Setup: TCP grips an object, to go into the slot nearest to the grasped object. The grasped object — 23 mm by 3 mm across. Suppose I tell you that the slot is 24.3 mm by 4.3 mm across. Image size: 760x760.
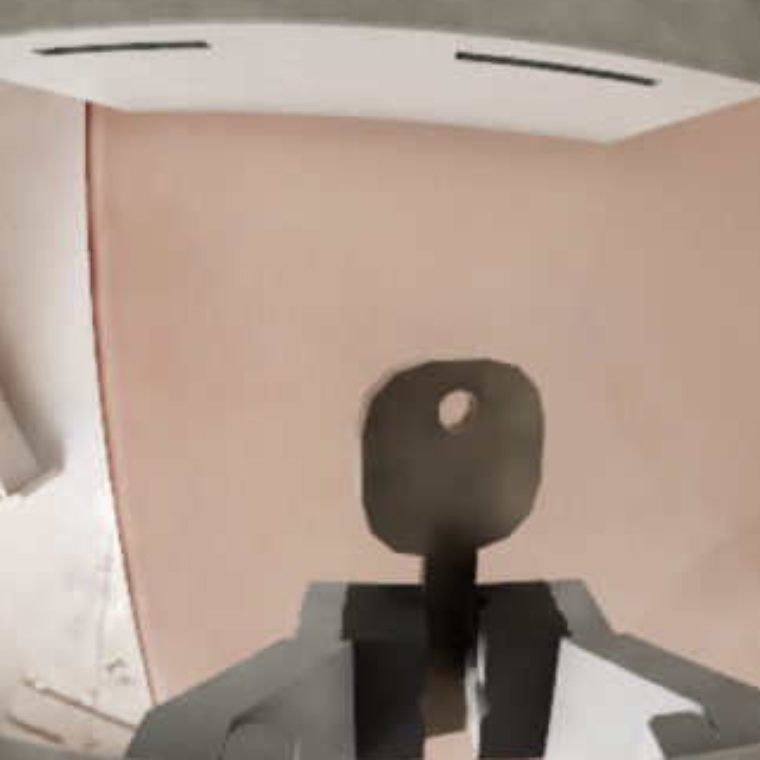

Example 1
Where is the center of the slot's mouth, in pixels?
(559, 68)

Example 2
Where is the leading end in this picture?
(455, 357)

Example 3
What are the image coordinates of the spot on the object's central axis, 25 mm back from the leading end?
(448, 555)

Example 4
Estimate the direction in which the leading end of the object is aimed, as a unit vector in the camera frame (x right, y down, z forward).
[0.01, -0.98, -0.18]

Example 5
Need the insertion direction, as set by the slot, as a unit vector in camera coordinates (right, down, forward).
[0.09, -0.97, -0.23]

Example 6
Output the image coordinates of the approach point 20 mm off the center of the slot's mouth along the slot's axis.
(544, 237)

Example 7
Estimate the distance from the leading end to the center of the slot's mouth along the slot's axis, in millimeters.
34.8 mm

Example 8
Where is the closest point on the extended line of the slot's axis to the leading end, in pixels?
(529, 361)

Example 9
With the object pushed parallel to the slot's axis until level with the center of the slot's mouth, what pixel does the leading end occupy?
(483, 55)

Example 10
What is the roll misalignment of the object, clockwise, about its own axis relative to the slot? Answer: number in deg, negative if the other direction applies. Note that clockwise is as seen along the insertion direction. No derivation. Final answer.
+19.5

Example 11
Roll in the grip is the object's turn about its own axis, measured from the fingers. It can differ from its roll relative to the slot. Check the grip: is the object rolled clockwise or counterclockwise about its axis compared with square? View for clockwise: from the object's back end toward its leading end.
clockwise

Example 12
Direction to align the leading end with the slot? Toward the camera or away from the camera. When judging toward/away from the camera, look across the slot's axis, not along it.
away

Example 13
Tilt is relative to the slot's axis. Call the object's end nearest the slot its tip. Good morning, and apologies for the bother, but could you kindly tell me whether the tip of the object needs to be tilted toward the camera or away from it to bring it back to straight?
Toward
